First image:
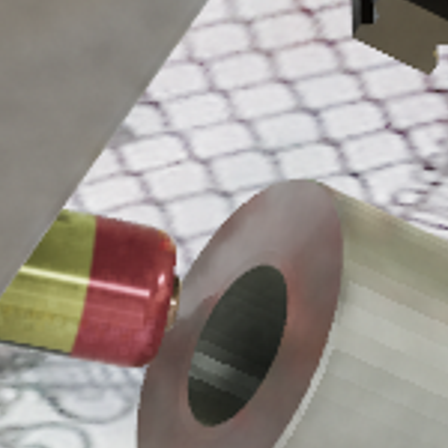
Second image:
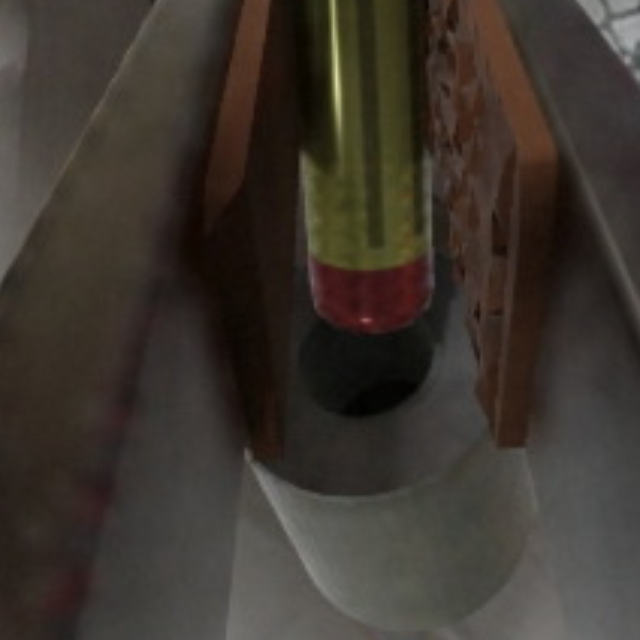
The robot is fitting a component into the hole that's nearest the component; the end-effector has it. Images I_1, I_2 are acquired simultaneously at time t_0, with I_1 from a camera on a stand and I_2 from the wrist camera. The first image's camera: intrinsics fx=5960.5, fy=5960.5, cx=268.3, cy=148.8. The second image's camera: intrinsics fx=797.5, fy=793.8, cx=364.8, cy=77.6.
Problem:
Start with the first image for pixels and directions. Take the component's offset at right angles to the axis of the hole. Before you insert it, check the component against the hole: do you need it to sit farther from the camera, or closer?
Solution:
Closer
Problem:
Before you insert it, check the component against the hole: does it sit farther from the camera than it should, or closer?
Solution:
Farther
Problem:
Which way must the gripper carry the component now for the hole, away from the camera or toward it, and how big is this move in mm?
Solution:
Toward the camera, 1.9 mm.
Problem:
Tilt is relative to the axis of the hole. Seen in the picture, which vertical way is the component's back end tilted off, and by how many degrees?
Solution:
Down, 13°
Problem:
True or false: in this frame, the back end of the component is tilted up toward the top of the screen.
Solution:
False
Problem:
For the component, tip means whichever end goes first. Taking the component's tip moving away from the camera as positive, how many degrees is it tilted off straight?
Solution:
-19°
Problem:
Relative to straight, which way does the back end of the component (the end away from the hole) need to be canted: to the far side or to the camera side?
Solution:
Camera side
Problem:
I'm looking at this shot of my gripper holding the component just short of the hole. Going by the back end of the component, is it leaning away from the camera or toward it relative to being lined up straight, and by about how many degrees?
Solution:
Away from the camera, 19°
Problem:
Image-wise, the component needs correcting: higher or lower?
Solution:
Lower
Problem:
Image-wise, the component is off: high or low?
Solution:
High
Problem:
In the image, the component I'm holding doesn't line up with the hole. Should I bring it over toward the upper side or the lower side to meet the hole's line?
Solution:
lower
